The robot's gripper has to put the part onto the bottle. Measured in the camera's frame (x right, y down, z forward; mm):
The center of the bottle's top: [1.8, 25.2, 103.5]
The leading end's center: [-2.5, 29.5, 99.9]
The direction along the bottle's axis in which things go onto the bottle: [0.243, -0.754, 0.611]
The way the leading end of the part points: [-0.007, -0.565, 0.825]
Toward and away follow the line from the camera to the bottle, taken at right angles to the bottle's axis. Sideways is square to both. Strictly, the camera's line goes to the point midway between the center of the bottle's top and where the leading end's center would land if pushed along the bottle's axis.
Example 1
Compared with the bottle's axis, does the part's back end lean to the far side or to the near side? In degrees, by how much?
18° to the near side
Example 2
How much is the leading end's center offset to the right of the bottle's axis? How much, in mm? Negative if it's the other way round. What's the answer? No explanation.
-3
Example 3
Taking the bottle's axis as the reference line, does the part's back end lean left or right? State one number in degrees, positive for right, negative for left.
12
